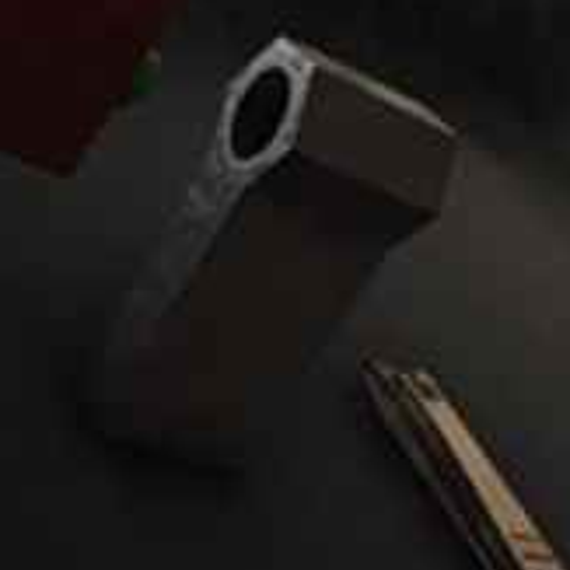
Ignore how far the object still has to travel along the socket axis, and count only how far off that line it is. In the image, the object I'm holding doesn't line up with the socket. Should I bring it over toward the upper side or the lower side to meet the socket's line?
upper
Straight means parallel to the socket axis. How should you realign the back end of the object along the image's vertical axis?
Tilt it up
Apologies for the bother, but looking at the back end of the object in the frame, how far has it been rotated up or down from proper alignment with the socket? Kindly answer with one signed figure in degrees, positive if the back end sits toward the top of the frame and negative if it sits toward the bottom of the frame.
-7°
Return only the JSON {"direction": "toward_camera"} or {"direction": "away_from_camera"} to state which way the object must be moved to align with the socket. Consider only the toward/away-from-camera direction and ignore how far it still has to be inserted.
{"direction": "toward_camera"}
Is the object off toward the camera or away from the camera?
away from the camera
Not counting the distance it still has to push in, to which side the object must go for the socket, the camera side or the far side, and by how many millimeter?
To the camera side, 3.9 mm.
